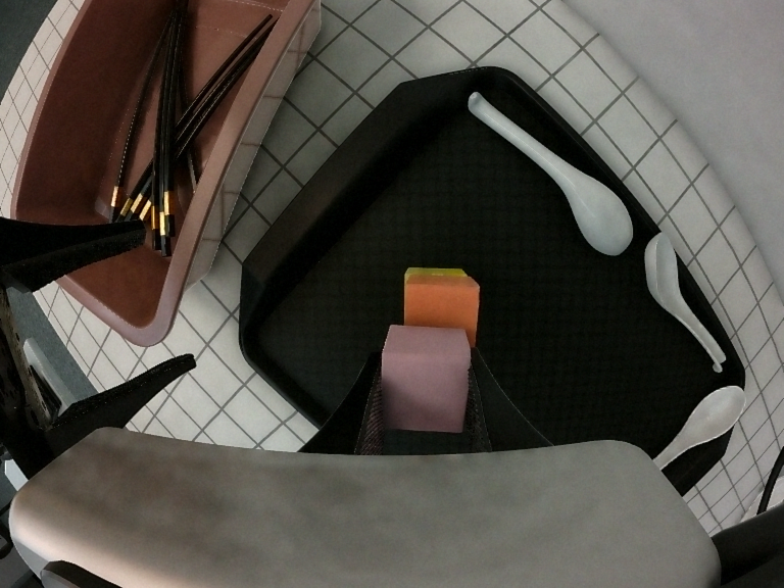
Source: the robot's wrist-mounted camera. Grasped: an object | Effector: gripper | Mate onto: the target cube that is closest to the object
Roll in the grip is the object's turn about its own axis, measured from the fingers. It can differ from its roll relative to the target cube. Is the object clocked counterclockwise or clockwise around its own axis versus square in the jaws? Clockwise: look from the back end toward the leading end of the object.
Clockwise

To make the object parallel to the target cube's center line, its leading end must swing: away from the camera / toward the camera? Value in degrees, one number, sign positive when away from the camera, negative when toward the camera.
4

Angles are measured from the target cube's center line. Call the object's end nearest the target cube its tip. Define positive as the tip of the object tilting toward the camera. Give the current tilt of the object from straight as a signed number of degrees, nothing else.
4

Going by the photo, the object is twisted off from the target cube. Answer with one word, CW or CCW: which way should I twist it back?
CCW

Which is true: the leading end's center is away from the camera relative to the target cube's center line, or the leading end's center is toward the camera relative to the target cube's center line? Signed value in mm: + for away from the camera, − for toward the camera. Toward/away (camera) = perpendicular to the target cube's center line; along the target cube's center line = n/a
17.9

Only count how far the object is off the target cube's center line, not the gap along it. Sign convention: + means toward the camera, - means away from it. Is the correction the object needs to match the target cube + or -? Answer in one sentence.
The correction is +.
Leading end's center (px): [425, 360]
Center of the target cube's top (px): [441, 321]
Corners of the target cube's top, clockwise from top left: [404, 283], [480, 285], [475, 357], [403, 355]
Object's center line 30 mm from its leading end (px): [424, 390]
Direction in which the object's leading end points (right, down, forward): [0.09, -0.23, 0.97]
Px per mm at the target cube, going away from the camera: 2.1

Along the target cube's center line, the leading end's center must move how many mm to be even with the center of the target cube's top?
Hard to tell when looking along the axis: probably 0 to 11 mm. A side view would settle it.
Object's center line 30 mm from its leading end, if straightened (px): [423, 386]
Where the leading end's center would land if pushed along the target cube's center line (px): [425, 358]
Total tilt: 4°
